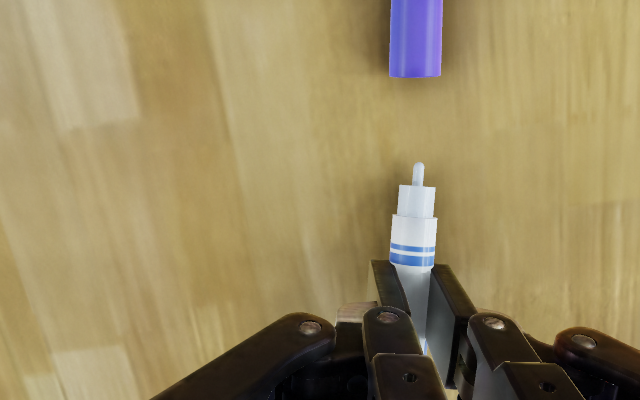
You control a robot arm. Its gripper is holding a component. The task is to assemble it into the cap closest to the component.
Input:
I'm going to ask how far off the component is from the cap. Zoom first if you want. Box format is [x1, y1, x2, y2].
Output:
[260, 30, 570, 340]
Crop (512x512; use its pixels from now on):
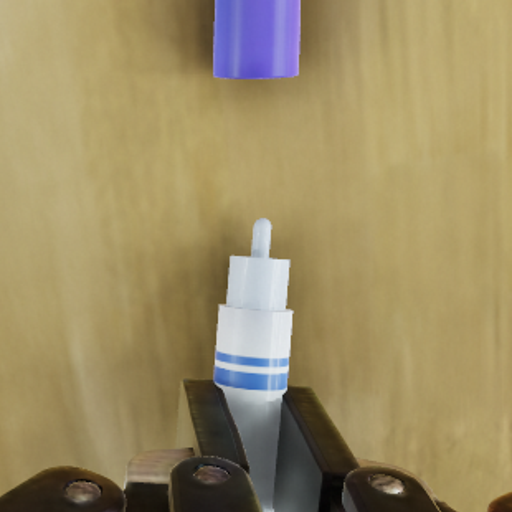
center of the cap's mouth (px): (255, 75)
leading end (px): (263, 218)
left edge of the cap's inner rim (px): (219, 76)
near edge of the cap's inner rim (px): (255, 78)
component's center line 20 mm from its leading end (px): (255, 321)
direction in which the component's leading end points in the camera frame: [0.07, -1.00, -0.05]
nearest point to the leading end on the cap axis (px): (251, 222)
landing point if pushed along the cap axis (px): (267, 74)
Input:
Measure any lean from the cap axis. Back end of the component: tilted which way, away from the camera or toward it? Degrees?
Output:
Toward the camera, 15.1°
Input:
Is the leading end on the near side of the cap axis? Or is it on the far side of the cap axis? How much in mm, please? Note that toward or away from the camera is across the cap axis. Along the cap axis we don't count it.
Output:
Hard to tell from this view: somewhere between 1 mm to the near side and 17 mm to the far side. I'd look again from closer, or from another side.
